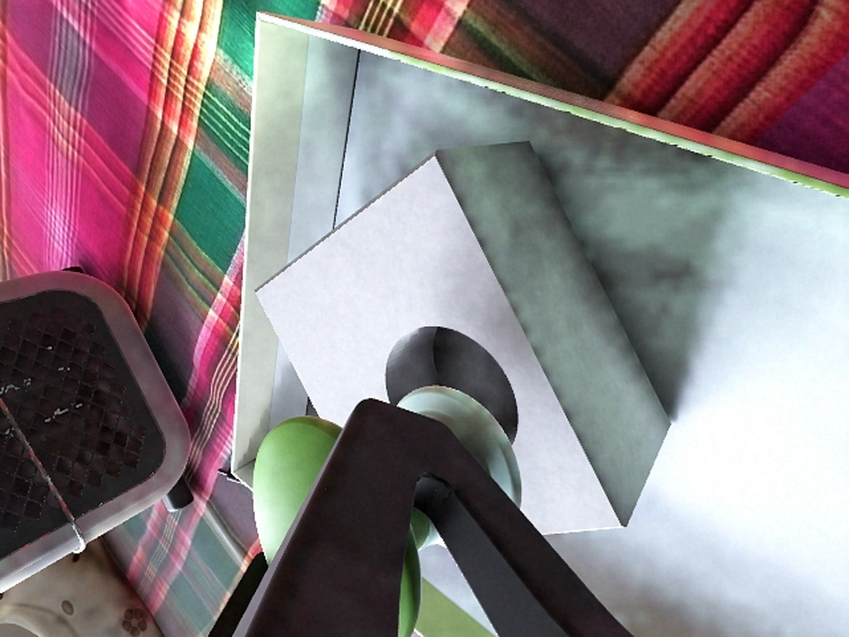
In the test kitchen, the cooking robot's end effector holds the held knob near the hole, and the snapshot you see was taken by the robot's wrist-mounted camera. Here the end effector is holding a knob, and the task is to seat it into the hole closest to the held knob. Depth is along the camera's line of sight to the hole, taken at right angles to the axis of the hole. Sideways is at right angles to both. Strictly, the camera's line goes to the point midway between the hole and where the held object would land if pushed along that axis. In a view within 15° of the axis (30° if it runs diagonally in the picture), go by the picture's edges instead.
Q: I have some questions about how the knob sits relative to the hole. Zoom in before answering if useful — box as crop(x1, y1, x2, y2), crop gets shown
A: crop(340, 207, 770, 637)
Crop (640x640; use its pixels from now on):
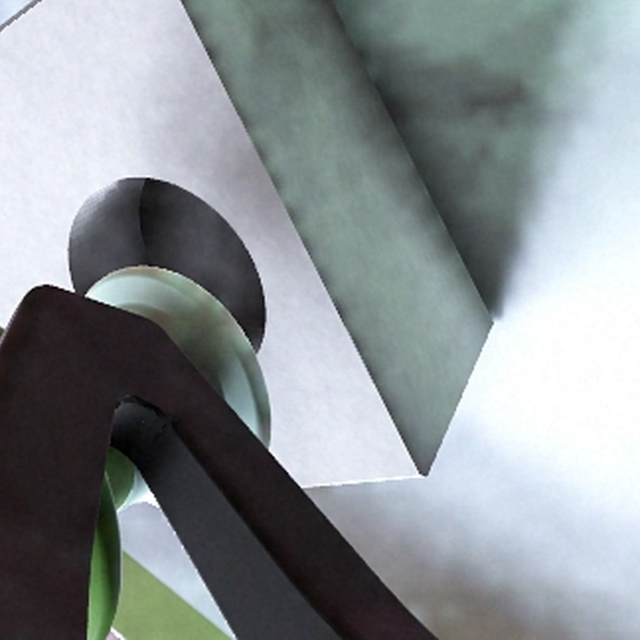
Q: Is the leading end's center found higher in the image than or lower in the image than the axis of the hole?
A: Lower
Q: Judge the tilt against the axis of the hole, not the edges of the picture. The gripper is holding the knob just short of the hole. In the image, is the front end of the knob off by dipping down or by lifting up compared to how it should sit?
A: down
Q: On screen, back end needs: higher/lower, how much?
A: Lower, 11°
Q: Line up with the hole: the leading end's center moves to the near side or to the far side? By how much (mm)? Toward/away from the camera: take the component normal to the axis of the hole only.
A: 2.7 mm to the far side
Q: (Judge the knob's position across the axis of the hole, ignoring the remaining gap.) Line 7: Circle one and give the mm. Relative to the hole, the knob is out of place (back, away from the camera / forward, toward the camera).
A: Forward, toward the camera, 2.7 mm
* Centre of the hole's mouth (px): (159, 287)
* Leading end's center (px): (165, 386)
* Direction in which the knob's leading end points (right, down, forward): [0.65, -0.13, 0.75]
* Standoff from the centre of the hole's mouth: 14.0 mm
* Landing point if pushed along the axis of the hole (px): (218, 333)
